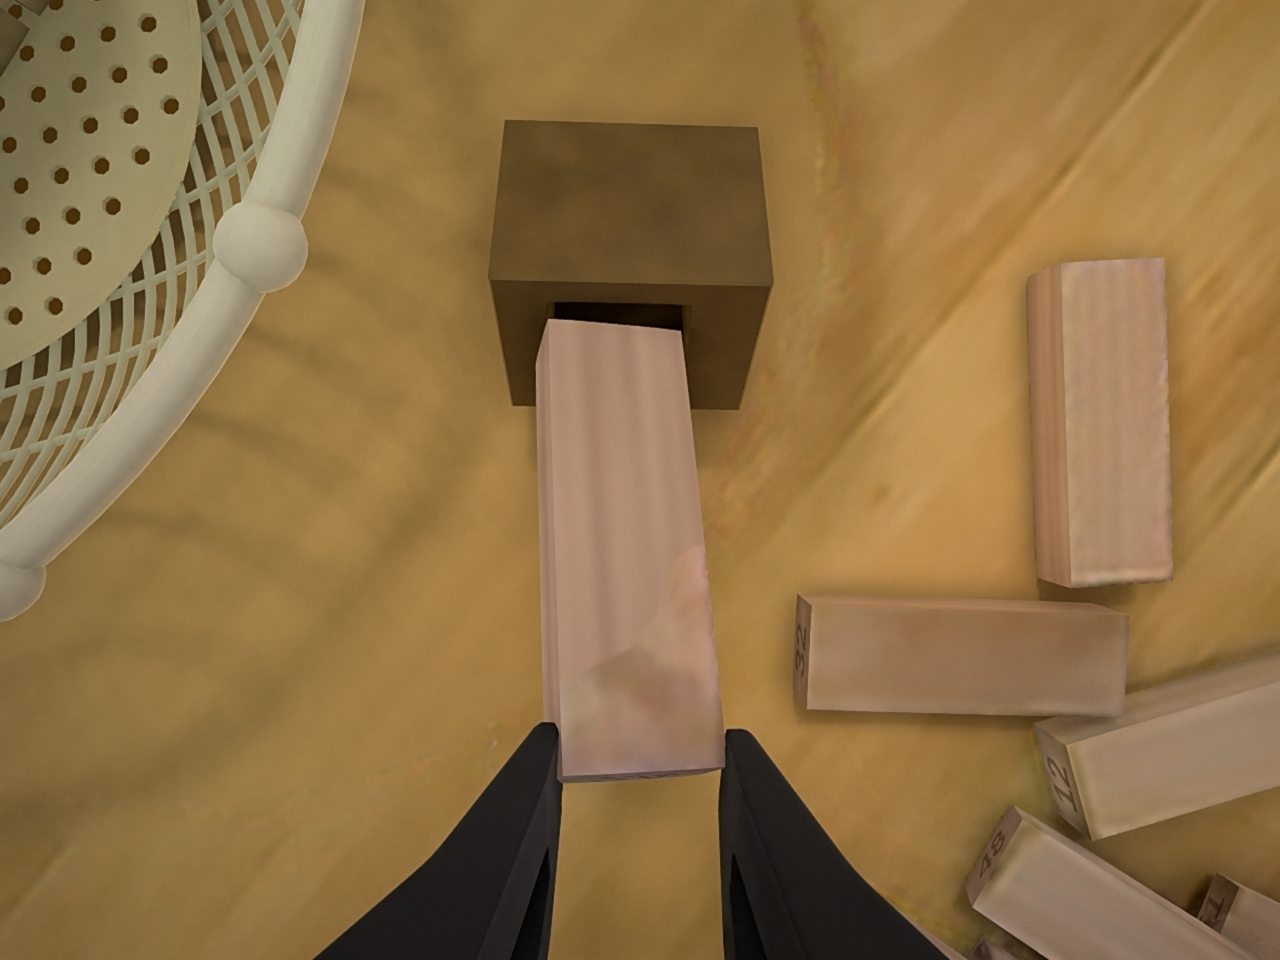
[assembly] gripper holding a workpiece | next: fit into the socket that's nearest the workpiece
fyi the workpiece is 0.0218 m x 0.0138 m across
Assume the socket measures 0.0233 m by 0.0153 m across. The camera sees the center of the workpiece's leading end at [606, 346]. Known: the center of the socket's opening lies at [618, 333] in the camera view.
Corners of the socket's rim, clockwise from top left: [544, 301], [693, 304], [685, 362], [550, 359]
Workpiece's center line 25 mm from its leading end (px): [615, 487]
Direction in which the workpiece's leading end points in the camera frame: [-0.07, -0.92, 0.40]
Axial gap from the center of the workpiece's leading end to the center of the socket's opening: 2.7 mm
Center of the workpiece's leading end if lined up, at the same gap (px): [618, 346]
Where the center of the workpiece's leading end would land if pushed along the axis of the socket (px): [606, 333]
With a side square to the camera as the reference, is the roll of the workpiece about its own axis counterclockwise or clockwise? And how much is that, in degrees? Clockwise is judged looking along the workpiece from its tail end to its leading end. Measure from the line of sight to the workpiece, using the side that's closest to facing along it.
14.8° clockwise
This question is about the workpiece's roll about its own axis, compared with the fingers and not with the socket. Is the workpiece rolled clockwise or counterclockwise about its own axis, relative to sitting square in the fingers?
Clockwise
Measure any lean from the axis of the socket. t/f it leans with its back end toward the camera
false
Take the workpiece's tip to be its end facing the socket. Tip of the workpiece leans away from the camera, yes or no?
No
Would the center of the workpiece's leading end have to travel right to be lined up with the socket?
Yes
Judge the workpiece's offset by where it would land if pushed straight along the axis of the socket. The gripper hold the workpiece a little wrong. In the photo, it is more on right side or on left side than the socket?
Left side
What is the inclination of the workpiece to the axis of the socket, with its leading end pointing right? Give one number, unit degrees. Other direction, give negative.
-4.0
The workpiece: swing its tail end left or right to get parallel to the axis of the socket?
Left
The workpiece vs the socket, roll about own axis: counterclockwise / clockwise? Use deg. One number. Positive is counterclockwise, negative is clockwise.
-12.5
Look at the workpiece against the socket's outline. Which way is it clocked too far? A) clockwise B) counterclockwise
A
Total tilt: 6.0°
